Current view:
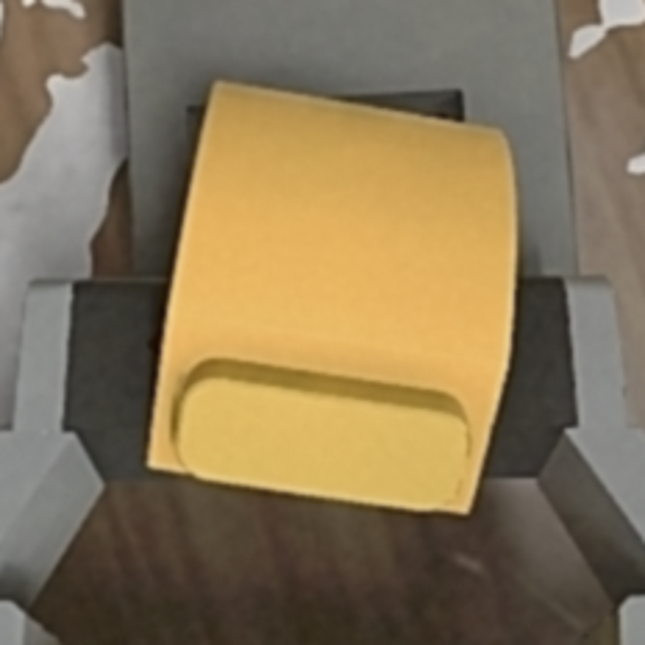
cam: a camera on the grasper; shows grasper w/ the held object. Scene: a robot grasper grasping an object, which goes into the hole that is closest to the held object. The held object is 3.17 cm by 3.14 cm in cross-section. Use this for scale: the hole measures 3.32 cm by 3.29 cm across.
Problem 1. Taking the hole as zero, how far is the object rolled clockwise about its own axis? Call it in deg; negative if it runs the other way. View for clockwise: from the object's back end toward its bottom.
14

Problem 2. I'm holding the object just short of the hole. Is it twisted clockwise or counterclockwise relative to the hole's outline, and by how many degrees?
Clockwise, 14 degrees.

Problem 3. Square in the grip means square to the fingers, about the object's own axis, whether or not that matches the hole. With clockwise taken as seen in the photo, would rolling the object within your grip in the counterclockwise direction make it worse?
No

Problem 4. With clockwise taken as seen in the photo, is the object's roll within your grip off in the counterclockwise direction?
No

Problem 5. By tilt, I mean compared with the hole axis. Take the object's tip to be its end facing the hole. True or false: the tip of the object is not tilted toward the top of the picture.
False

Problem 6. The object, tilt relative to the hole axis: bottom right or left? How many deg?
1° left

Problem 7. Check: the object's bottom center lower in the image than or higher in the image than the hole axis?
lower

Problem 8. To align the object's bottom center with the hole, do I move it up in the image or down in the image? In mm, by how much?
1 mm up

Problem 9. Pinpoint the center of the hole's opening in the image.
(333, 234)

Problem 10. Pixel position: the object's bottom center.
(333, 238)

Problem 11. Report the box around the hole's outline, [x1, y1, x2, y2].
[185, 88, 481, 382]

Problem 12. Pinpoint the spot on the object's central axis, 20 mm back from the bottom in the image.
(336, 309)

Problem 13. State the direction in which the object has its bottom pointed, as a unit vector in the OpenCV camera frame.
[-0.03, -0.37, 0.93]

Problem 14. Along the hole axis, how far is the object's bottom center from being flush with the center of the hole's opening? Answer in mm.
Unclear from nearly end-on: roughly 0 to 14 mm. A side view would help.

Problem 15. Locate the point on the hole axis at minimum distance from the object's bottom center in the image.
(333, 230)

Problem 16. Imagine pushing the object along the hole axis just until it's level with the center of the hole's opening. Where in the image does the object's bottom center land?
(332, 241)
